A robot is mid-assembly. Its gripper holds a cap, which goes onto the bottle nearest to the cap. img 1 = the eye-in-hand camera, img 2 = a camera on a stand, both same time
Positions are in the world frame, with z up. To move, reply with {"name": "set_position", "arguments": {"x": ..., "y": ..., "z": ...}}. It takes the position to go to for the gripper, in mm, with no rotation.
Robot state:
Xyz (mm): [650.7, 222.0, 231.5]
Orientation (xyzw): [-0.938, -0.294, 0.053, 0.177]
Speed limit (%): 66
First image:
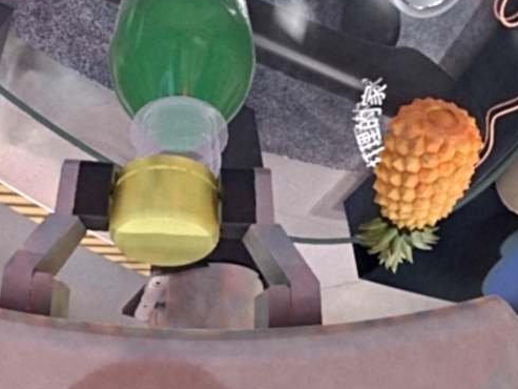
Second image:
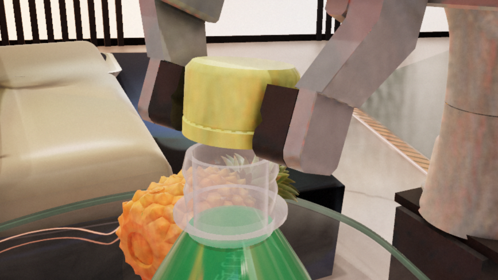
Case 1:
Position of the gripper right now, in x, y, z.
[650.7, 222.0, 231.5]
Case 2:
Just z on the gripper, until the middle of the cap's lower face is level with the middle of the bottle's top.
{"name": "set_position", "arguments": {"x": 650.7, "y": 222.0, "z": 225.3}}
